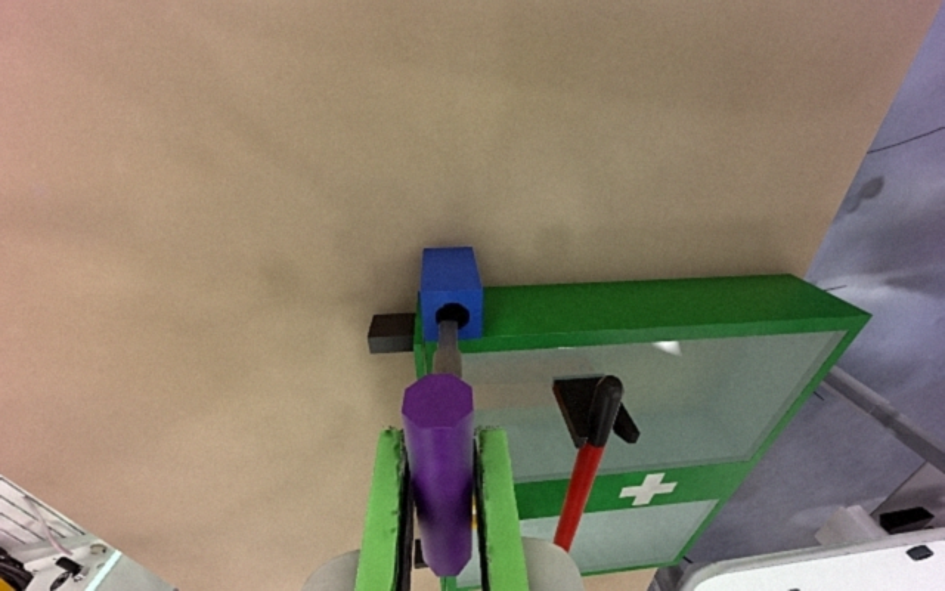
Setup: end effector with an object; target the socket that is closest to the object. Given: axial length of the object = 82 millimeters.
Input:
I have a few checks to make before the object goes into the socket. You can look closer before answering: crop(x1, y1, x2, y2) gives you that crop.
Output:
crop(360, 290, 510, 440)
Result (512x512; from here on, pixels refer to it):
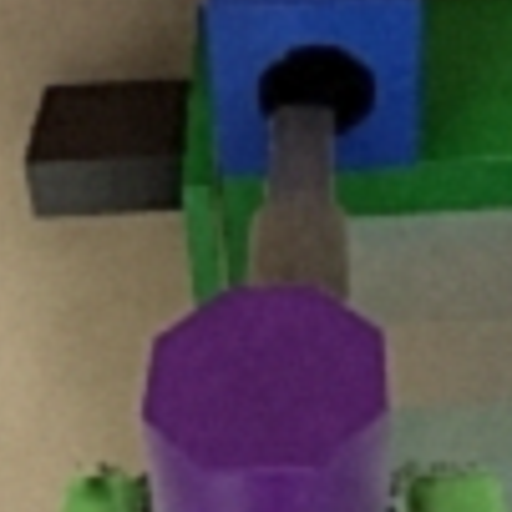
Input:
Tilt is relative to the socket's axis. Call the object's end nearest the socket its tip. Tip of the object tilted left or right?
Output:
Right
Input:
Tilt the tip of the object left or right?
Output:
Left
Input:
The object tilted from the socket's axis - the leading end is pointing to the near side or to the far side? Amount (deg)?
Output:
1 degree to the far side
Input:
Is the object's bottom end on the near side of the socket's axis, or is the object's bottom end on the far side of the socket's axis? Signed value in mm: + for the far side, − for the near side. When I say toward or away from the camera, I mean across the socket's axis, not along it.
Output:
+2.7
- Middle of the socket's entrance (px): [316, 93]
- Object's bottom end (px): [303, 120]
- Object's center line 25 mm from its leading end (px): [299, 246]
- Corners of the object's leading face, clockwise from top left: [276, 100], [328, 99], [329, 141], [278, 142]
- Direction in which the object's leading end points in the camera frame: [-0.05, -0.51, 0.86]
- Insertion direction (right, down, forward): [-0.10, -0.52, 0.85]
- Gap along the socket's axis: 2.4 mm
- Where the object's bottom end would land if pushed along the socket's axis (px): [302, 110]
